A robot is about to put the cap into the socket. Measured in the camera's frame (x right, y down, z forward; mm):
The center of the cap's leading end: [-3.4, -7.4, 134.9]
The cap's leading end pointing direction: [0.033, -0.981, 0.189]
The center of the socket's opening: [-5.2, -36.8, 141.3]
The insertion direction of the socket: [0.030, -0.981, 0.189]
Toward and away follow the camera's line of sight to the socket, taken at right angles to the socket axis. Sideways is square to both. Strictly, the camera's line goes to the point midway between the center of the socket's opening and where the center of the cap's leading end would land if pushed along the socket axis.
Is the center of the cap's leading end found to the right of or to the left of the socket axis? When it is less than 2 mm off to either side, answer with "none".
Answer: Right

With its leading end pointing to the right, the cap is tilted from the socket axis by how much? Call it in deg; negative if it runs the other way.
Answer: 0.2

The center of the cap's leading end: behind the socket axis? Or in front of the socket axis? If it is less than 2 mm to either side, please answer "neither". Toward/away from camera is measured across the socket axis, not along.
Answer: neither
